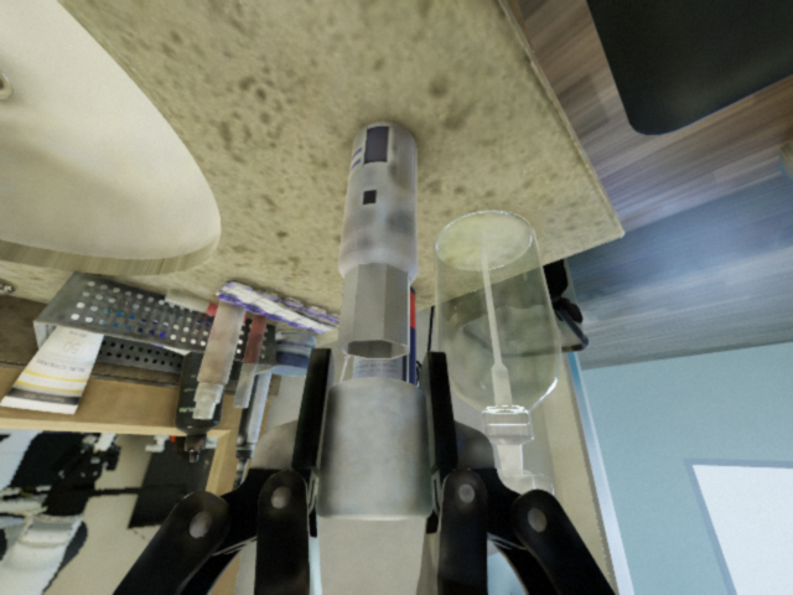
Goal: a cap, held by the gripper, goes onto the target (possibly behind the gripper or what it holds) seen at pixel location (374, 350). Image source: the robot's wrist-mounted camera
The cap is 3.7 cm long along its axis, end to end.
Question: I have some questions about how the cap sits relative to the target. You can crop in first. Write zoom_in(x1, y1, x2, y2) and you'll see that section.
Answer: zoom_in(250, 260, 540, 550)
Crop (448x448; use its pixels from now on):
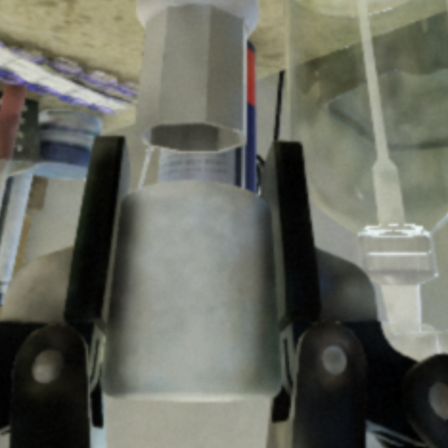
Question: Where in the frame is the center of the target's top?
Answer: (191, 138)
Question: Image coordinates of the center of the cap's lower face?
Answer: (195, 207)
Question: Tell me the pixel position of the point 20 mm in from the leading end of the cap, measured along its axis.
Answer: (192, 301)
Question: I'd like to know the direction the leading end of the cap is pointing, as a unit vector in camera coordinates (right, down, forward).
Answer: [0.00, -0.79, 0.61]
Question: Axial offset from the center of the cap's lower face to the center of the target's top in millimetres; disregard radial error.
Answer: 18.4 mm
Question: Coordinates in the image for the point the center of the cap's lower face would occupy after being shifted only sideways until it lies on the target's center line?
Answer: (187, 211)
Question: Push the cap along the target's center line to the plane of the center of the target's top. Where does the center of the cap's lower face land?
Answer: (199, 131)
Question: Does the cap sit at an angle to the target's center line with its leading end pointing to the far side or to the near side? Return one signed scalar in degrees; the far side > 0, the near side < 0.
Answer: 11
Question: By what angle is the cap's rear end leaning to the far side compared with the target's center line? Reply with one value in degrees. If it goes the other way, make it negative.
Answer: -11
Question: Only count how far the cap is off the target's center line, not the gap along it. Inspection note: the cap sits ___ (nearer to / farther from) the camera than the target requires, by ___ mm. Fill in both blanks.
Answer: Nearer to, 6.4 mm
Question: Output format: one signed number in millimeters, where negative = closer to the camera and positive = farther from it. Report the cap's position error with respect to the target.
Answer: -6.4
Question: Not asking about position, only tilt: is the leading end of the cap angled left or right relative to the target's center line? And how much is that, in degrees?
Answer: 1° left
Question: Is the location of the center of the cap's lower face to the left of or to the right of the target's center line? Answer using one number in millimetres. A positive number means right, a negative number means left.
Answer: 1.8
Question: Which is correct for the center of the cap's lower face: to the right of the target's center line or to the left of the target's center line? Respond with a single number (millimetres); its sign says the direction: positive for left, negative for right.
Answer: -1.8
